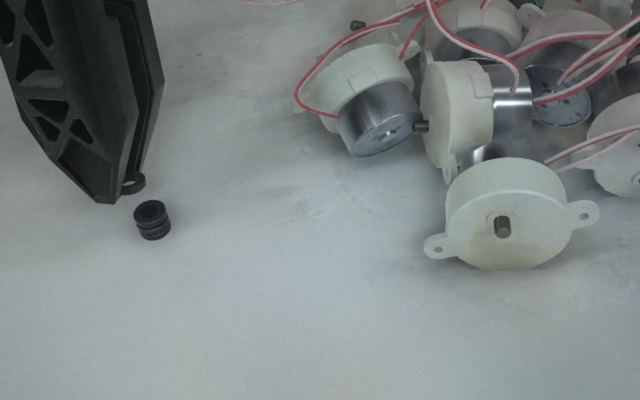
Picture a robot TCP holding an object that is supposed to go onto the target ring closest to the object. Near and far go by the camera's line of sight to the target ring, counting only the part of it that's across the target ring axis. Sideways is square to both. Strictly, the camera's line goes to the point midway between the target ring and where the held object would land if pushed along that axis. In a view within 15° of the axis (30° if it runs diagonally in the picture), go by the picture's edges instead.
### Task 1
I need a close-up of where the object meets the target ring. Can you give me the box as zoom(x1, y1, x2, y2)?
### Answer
zoom(80, 160, 180, 260)
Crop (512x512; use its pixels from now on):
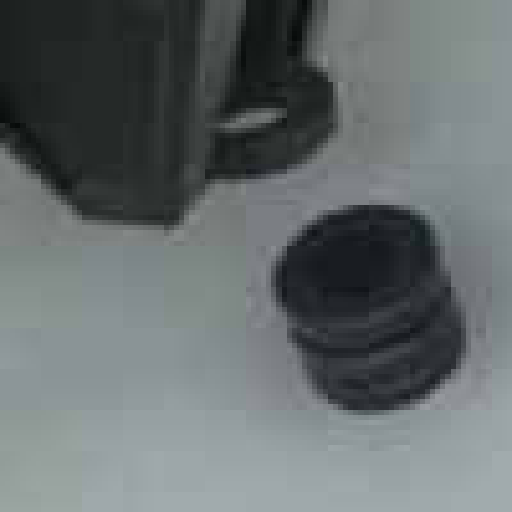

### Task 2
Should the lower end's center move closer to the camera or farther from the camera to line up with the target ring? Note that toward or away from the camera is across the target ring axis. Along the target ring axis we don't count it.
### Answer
Closer

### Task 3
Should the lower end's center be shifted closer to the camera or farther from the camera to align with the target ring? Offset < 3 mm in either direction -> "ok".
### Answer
ok

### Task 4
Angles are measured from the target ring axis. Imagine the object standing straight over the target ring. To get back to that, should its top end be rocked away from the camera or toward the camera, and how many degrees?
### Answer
Toward the camera, 10 degrees.

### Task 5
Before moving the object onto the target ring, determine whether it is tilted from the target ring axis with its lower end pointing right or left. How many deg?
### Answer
Left, 6 degrees

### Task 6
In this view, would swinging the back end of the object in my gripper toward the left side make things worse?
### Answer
No
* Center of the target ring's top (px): (354, 261)
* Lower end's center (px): (255, 134)
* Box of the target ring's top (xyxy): [271, 199, 437, 324]
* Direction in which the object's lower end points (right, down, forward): [0.08, 0.81, 0.58]
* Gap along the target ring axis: 9.6 mm
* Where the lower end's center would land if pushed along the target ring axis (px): (303, 251)
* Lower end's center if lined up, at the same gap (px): (307, 144)
